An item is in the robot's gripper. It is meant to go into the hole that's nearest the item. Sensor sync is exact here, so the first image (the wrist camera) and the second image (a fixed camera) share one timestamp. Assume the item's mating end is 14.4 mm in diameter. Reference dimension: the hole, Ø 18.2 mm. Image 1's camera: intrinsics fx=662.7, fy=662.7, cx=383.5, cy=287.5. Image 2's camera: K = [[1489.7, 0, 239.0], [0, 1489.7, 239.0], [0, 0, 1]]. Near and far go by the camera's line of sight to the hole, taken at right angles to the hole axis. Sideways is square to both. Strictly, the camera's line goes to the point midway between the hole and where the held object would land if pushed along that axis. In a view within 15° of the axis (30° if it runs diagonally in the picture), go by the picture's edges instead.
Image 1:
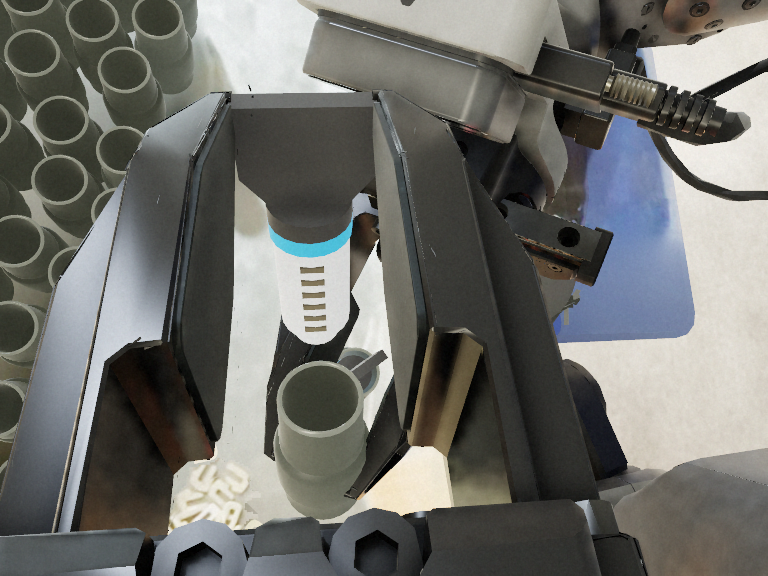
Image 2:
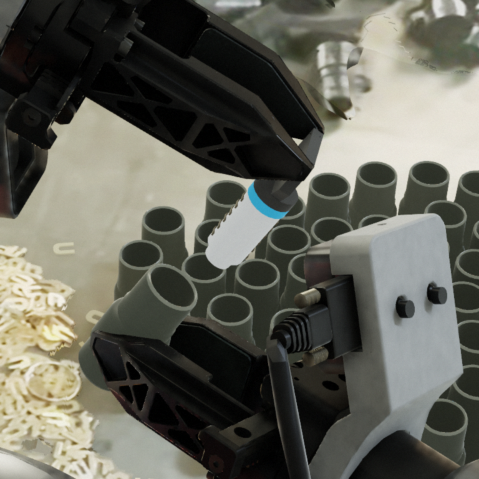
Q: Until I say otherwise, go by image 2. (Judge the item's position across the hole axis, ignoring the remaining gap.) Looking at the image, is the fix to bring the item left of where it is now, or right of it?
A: The fix is to bring it left.
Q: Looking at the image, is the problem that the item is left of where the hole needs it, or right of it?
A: It's right of it.
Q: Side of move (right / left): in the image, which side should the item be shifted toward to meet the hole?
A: Left
